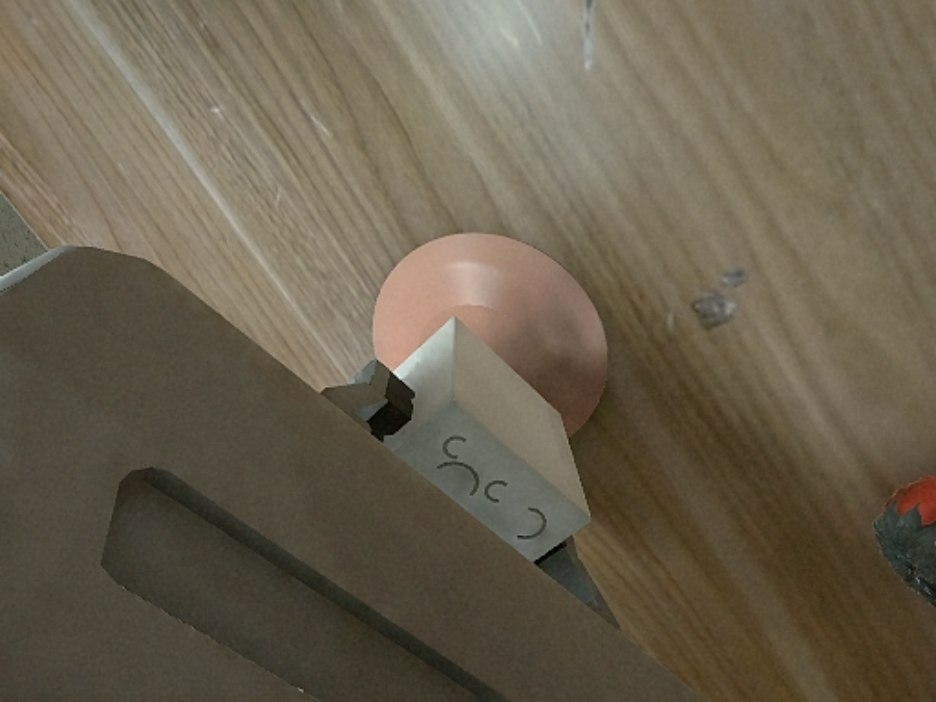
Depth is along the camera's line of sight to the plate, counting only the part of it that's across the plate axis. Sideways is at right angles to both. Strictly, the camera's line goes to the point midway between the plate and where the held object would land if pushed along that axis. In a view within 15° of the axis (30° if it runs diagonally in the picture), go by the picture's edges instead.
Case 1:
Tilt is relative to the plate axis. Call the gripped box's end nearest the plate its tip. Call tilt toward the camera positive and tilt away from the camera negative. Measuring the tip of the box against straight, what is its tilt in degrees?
-10°
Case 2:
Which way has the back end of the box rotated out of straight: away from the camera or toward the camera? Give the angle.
Toward the camera, 10°
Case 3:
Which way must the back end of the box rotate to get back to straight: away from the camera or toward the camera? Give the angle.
Away from the camera, 10°
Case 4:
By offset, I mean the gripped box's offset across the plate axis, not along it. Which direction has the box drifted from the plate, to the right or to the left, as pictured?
It has drifted to the right.
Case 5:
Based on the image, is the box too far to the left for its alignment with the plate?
No
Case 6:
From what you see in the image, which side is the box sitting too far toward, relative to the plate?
The right
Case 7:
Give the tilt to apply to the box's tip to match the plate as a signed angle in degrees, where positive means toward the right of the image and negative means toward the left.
+17°
